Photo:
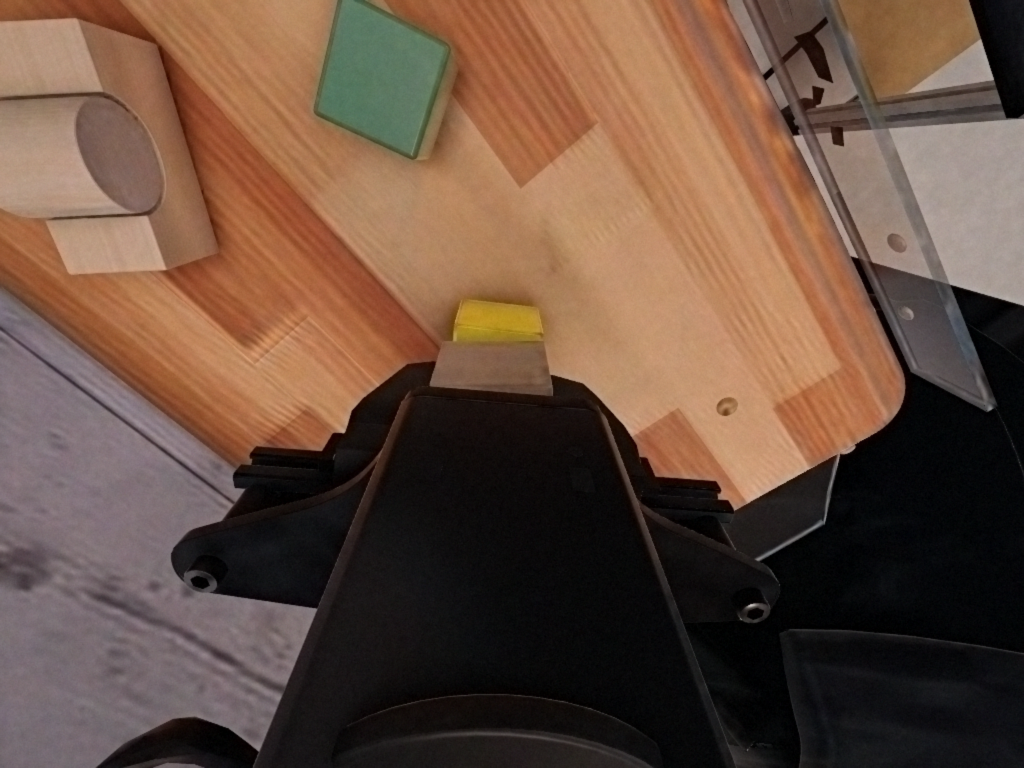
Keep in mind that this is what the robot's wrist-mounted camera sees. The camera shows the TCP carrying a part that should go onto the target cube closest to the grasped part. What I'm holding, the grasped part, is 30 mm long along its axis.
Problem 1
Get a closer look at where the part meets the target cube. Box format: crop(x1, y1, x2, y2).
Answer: crop(390, 240, 590, 440)
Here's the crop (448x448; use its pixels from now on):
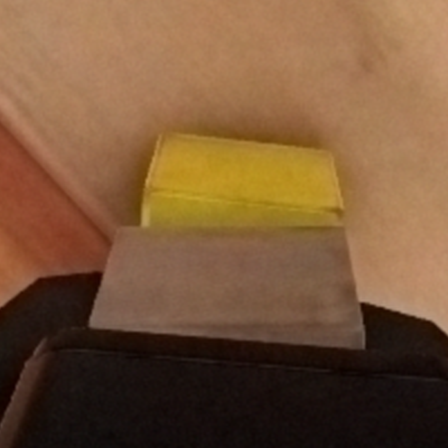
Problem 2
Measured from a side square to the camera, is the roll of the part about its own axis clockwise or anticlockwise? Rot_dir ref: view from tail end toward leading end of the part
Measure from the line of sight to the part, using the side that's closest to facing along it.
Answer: Anticlockwise
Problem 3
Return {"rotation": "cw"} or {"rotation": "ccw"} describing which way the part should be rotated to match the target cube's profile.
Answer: {"rotation": "cw"}
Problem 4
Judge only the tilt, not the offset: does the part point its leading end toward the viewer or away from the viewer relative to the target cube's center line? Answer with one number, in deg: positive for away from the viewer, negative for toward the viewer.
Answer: -1
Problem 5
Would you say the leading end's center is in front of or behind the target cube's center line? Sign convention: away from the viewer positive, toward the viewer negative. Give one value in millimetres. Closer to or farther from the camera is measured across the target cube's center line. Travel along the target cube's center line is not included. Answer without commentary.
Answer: -0.4
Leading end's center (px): (233, 322)
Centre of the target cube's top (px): (234, 290)
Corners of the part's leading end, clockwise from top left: (117, 224), (345, 223), (339, 412), (131, 413)
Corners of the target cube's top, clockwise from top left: (142, 186), (347, 209), (319, 384), (129, 365)
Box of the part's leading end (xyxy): [117, 223, 345, 413]
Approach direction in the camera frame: [-0.02, -0.43, 0.90]
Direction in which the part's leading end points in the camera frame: [-0.01, -0.46, 0.89]
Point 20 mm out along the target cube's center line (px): (232, 352)
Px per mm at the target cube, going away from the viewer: 6.2
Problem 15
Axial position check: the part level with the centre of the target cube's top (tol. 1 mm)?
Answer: No
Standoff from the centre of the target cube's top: 11.7 mm
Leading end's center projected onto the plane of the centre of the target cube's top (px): (234, 288)
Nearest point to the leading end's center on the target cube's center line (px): (233, 324)
